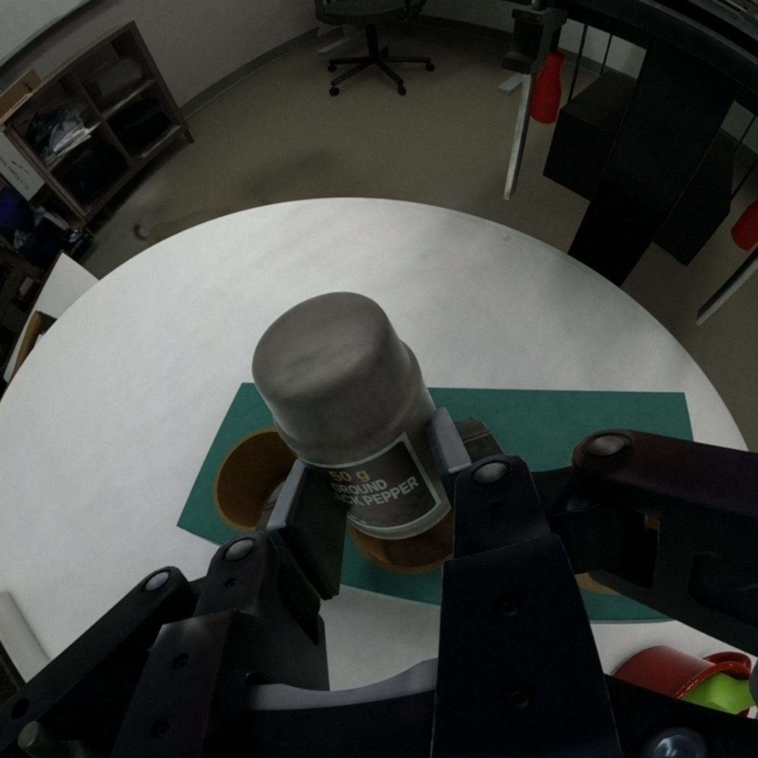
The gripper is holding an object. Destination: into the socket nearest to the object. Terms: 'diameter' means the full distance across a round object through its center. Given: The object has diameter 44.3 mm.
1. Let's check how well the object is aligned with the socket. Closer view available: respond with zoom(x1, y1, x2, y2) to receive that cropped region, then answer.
zoom(130, 190, 540, 600)
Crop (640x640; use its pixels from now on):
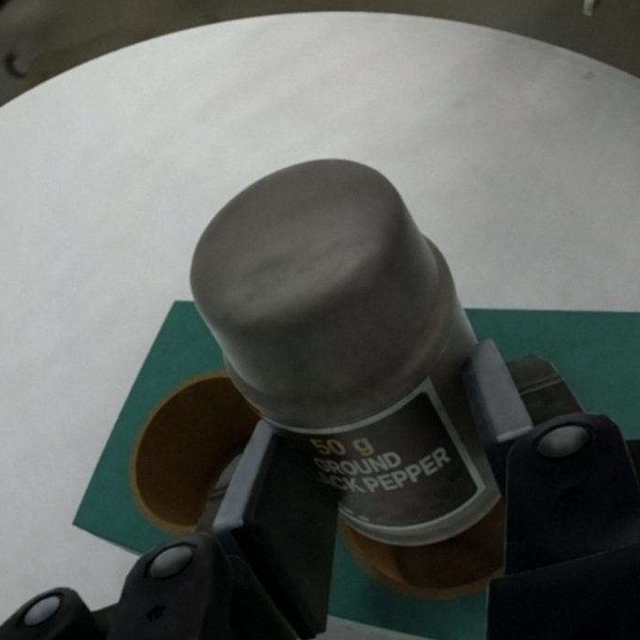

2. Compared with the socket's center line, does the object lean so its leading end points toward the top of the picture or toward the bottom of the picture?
Down

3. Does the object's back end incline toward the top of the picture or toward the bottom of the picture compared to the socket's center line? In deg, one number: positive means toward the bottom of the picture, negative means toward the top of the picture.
-2

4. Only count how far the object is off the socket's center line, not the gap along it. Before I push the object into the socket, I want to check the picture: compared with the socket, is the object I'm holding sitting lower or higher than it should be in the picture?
higher

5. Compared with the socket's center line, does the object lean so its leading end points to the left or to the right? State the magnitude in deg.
1 deg left
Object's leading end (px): (417, 450)
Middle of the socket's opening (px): (442, 489)
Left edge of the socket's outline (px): (346, 499)
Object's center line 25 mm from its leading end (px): (384, 393)
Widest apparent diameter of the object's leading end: 201 px
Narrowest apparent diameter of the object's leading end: 172 px
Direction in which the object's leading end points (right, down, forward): [0.29, 0.63, 0.72]
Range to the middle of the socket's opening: 14.5 cm
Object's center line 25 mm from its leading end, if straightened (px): (382, 398)
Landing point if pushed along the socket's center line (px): (435, 476)
